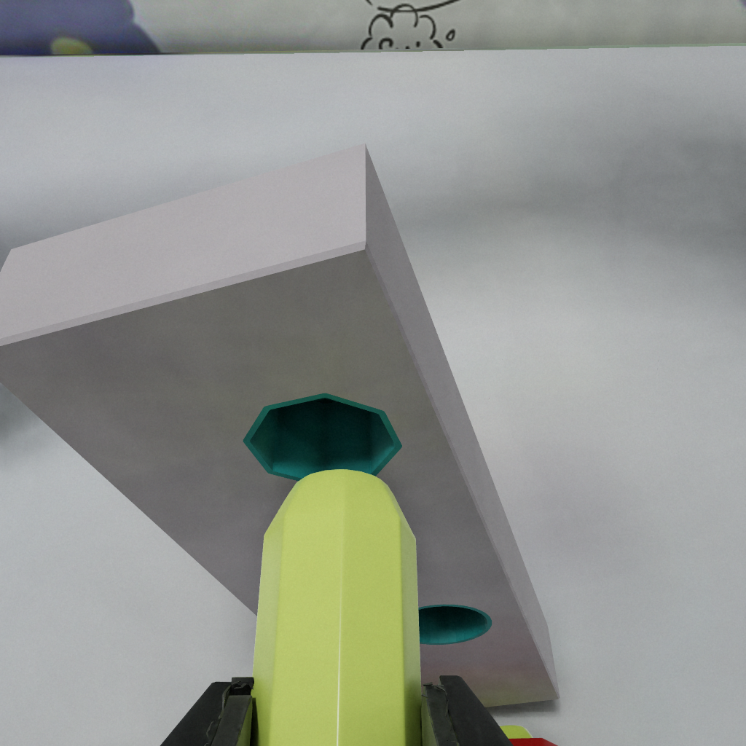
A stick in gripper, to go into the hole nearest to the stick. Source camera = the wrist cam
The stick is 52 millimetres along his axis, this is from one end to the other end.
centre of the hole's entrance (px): (323, 443)
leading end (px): (341, 489)
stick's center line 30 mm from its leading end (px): (335, 729)
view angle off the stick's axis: 65°
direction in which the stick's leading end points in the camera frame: [0.00, -0.83, 0.56]
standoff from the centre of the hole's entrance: 7.2 mm
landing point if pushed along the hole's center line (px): (342, 446)
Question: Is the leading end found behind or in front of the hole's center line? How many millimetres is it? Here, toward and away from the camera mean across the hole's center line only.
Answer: behind, 0.4 mm
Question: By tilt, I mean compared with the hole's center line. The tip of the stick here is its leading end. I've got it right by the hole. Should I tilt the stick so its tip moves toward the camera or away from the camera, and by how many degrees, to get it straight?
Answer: Tip away from the camera, 7°
